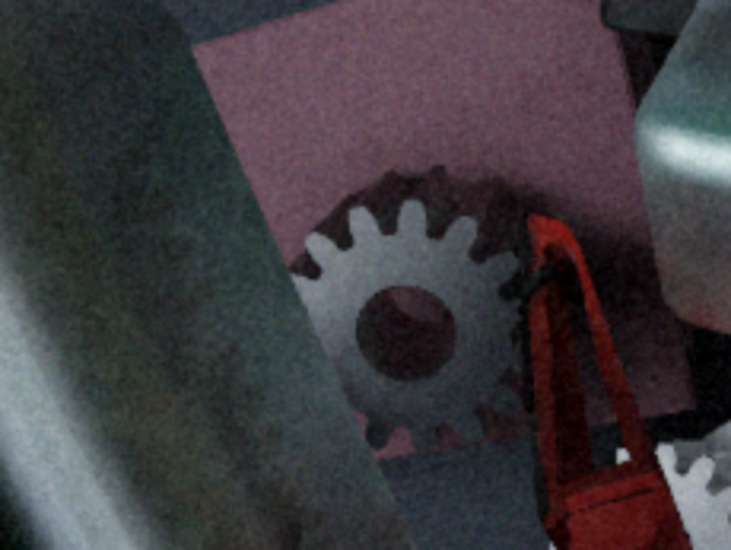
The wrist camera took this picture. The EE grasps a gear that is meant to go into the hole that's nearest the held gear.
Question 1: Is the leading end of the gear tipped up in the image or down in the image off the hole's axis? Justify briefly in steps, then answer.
Leading end at (431, 282)
20 mm back along its center line: (412, 322)
If it were straight, that would be at (400, 292)
The difference has a component of 29.5 px down in the image
At about 6.37 px/mm, that's 29.5 / 6.37 = 4.6 mm
Its back end leans asin(4.6 / 20) = 13° that way, so its leading end points up in the image
Answer: Up

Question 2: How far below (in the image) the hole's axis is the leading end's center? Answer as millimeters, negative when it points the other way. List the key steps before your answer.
Leading end at (431, 282), hole at (421, 289)
Gap along the axis ≈ 7.8 mm
Pushed straight in, it lands at (441, 278)
Its miss has a component of 11.0 px up in the image
Scale that way ≈ 5.4 px/mm
Offset = 11.0 / 5.4 = 2.0 mm
Answer: -2.0

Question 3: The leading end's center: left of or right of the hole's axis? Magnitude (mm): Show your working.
Leading end at (431, 282), hole at (421, 289)
Gap along the axis ≈ 7.8 mm
Pushed straight in, it lands at (441, 278)
Its miss has a component of 20.6 px right
Scale that way ≈ 5.26 px/mm
Offset = 20.6 / 5.26 = 3.9 mm
Answer: Right, 3.9 mm
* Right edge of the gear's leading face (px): (552, 281)
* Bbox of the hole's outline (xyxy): [310, 171, 537, 405]
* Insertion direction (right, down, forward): [0.28, -0.06, 0.96]
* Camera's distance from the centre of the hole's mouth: 17.6 cm
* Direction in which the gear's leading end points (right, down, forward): [0.19, -0.29, 0.94]
